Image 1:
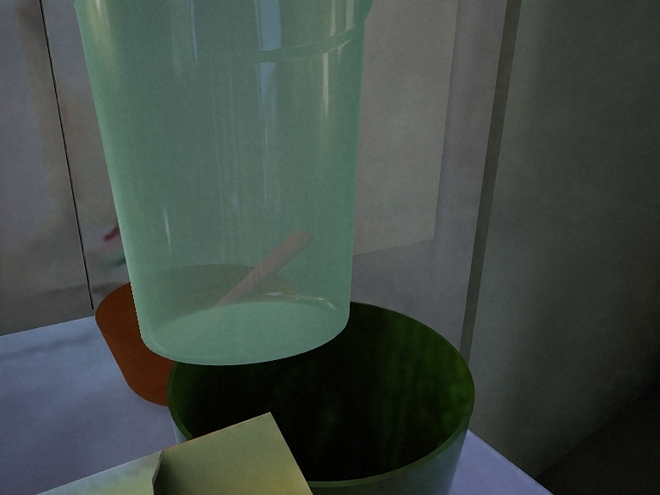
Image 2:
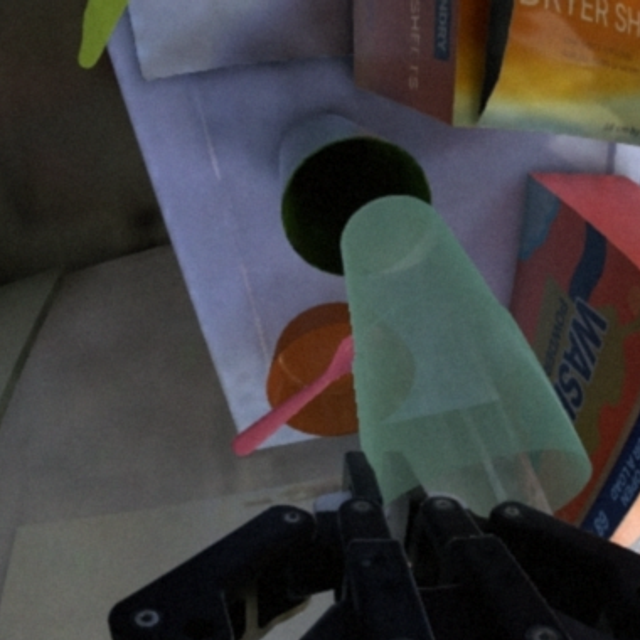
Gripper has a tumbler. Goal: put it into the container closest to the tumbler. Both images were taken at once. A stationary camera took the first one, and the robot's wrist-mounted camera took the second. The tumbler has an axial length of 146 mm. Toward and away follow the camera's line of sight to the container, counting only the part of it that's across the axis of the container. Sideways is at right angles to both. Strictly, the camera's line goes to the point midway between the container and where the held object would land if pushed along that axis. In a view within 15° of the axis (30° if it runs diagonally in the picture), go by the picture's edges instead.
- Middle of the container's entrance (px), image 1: (321, 363)
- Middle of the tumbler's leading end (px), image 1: (249, 326)
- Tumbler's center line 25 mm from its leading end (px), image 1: (243, 234)
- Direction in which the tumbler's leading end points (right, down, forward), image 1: [0.03, 0.99, 0.15]
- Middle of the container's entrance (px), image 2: (358, 210)
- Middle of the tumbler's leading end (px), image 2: (391, 237)
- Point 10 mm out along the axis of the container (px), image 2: (363, 218)
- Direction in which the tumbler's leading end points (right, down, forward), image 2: [-0.06, -0.81, 0.58]
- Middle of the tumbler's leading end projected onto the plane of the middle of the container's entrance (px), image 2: (387, 231)
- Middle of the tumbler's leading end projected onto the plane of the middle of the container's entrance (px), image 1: (251, 352)
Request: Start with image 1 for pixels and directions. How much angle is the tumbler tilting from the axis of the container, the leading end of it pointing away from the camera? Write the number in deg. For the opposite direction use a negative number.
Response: -10
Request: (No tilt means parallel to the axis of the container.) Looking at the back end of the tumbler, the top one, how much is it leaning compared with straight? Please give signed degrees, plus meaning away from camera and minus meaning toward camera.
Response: +10°
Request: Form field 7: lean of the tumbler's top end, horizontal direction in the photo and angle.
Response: Left, 2°
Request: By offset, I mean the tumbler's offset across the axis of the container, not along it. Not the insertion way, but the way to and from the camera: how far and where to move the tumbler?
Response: 6.3 mm closer to the camera
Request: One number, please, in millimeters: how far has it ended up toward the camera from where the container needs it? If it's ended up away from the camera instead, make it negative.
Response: -6.3 mm
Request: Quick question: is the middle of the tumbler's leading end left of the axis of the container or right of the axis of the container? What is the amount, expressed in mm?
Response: 19.0 mm left
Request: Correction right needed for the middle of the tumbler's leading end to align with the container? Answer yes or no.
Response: Yes
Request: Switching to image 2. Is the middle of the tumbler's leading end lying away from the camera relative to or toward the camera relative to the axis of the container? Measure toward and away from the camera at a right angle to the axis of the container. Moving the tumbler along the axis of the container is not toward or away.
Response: Away
